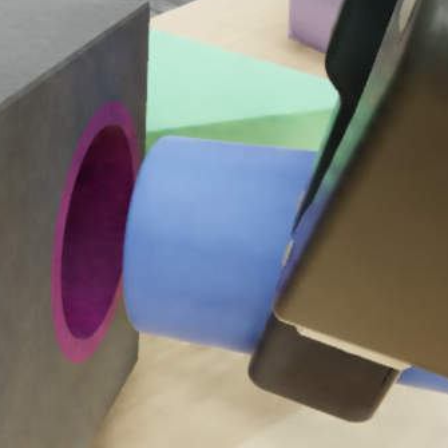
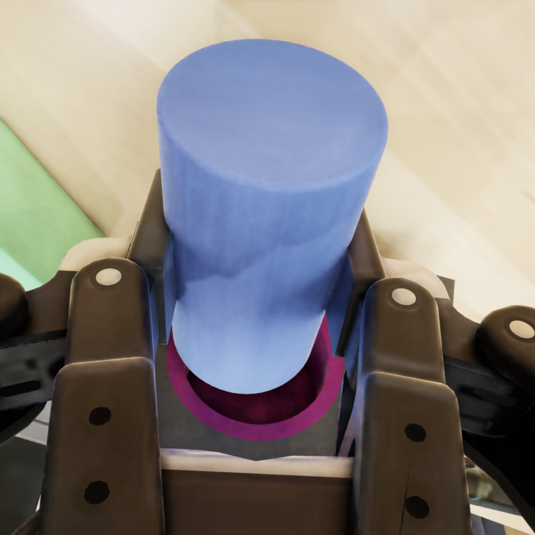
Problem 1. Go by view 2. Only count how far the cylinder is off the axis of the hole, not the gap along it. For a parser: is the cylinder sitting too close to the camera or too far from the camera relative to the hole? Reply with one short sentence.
It is too far from the camera.

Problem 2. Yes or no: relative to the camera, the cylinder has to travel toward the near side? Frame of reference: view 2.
Yes

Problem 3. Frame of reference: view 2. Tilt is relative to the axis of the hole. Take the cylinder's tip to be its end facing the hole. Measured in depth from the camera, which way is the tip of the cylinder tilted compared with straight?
Away from the camera

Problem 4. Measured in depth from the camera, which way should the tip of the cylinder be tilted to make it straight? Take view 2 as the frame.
Toward the camera

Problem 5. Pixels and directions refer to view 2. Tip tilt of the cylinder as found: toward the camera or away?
As found, the tip is tilted 3° away from the camera.

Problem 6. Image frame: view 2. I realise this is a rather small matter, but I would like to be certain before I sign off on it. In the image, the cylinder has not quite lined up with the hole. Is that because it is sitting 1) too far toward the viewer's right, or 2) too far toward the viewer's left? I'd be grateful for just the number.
2

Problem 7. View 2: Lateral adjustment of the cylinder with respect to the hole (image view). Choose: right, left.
Right

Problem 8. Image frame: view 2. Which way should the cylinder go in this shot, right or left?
It should go right.
